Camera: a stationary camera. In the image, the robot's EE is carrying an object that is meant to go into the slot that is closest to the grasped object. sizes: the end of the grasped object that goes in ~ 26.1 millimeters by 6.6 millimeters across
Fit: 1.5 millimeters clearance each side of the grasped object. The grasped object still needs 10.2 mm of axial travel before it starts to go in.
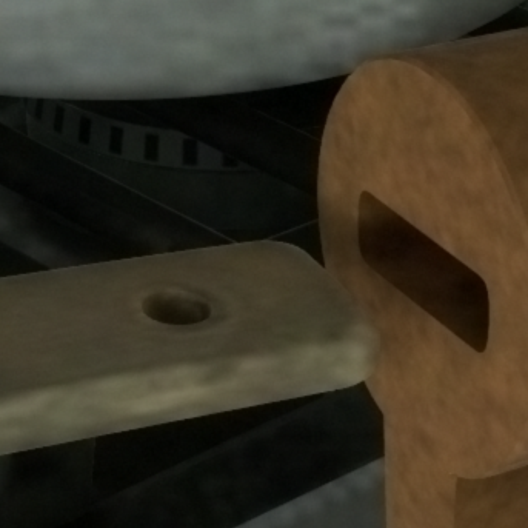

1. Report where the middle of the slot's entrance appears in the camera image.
[421, 269]
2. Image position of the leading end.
[344, 305]
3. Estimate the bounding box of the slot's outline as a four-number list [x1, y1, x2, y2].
[357, 184, 490, 360]
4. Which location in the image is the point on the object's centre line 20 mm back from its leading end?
[177, 334]
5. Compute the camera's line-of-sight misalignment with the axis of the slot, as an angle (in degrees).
62°
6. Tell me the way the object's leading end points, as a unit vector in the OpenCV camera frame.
[0.81, -0.16, 0.56]
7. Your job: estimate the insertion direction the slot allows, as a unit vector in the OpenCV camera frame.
[0.79, -0.22, 0.57]
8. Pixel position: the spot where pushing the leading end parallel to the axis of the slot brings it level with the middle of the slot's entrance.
[424, 285]
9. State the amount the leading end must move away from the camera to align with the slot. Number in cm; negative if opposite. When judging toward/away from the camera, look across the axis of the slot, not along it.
-0.03
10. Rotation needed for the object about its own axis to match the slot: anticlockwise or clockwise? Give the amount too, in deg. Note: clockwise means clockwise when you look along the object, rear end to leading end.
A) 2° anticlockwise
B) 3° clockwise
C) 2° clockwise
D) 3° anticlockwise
D
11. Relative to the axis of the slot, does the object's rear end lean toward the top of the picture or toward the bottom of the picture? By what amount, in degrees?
up, 4°
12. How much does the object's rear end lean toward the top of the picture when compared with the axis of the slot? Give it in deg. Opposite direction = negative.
4
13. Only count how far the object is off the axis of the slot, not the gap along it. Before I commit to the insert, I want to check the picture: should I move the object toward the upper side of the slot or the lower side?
Move it toward the upper side in the picture.
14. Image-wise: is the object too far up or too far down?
Too far down
